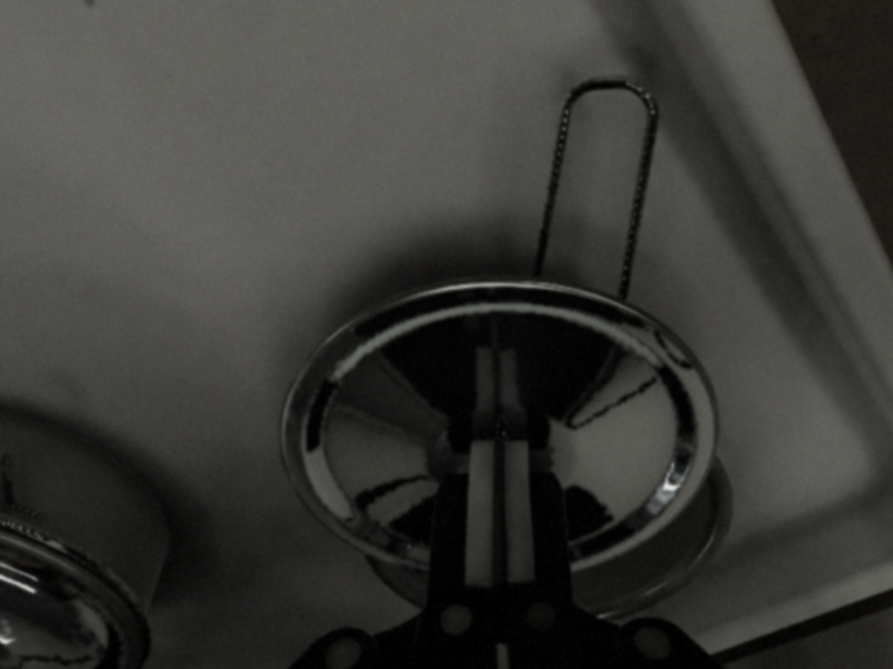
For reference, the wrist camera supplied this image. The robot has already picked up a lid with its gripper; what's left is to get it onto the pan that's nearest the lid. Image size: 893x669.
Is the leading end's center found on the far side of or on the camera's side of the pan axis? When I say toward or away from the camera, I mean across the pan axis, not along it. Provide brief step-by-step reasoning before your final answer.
Leading end at [502, 449], pan at [547, 534]
Gap along the axis ≈ 1.9 mm
Pushed straight on, it lands at [501, 443]
Its miss has a component of 92.6 px towards the camera
Scale that way ≈ 2.63 px/mm
Offset = 92.6 / 2.63 = 35.2 mm
=> camera's side
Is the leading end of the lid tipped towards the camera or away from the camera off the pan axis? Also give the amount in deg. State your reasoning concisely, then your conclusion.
Leading end at [502, 449]
10 mm back along its center line: [503, 483]
If it were straight, that would be at [503, 483]
The difference has a component of 0.3 px away from the camera
At about 2.99 px/mm, that's 0.3 / 2.99 = 0.1 mm
Its tail end leans asin(0.1 / 10) = 1° that way, so its leading end points towards the camera
=> 1 deg towards
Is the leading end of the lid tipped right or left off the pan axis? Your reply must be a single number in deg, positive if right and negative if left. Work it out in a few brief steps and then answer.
Leading end at [502, 449]
10 mm back along its center line: [503, 483]
If it were straight, that would be at [503, 483]
The difference has a component of 0.1 px left
At about 4.52 px/mm, that's 0.1 / 4.52 = 0.0 mm
Its tail end leans asin(0.0 / 10) = 0° that way
=> 0
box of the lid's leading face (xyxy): [282, 271, 716, 573]
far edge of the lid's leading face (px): [512, 572]
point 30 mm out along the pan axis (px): [556, 640]
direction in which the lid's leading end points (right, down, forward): [-0.05, -0.64, 0.77]
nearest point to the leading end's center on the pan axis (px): [547, 540]
